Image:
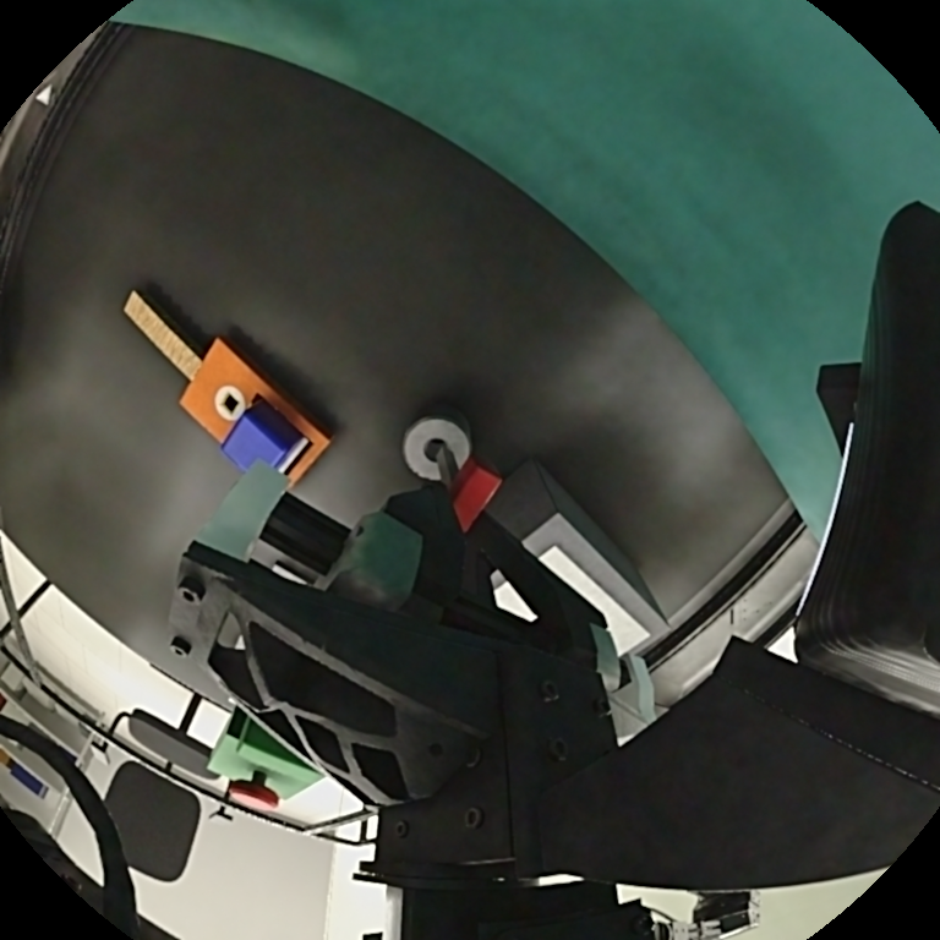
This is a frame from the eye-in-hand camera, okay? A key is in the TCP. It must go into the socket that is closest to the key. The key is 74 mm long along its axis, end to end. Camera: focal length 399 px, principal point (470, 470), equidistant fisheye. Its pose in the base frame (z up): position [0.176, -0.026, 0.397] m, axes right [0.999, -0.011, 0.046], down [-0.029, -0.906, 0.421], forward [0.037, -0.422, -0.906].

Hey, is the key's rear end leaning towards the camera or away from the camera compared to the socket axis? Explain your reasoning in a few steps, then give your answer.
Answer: If it were straight, the key would be seen about 23° from end-on
It's seen about 21° from end-on
Its rear end leans 23 - 21 = 2° towards the camera, so its leading end points away from the camera
Answer: towards
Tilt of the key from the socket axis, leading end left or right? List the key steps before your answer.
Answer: Leading end at (444, 454)
50 mm back along its center line: (454, 491)
If it were straight, that would be at (443, 495)
The difference has a component of 11.0 px right
At about 2.11 px/mm, that's 11.0 / 2.11 = 5.2 mm
Its rear end leans asin(5.2 / 50) = 6° that way, so its leading end points left
Answer: left
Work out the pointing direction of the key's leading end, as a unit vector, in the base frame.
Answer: [-0.11, -0.03, -0.99]
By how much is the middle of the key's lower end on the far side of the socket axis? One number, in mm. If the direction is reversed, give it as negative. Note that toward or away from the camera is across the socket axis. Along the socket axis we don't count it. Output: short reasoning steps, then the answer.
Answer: Leading end at (444, 454), socket at (437, 449)
Gap along the axis ≈ 15.7 mm
Pushed straight in, it lands at (444, 444)
Its miss has a component of 5.7 px towards the camera
Scale that way ≈ 1.48 px/mm
Offset = 5.7 / 1.48 = 3.9 mm
Answer: -3.9
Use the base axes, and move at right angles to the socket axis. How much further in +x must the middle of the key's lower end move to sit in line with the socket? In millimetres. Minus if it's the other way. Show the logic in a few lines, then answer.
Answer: Move right ≈ -4.6 mm, along [1.00, -0.09, 0.00]
Move away from the camera ≈ 3.8 mm, along [-0.09, -1.00, 0.00]
x: -4.6 × 1.0 + 3.8 × -0.09 = -4.9 mm
Answer: -4.9
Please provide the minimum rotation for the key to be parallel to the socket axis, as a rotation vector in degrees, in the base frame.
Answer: [2, -6, 0]
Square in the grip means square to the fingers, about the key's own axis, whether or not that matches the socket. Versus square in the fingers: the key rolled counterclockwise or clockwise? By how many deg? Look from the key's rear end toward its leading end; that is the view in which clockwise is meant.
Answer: counterclockwise, 4°
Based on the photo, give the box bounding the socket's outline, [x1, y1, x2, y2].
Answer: [424, 437, 450, 461]
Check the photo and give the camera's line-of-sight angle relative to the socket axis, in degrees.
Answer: 22°
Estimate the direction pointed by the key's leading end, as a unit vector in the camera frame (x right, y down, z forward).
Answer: [-0.15, -0.38, 0.91]
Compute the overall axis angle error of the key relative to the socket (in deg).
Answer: 7°
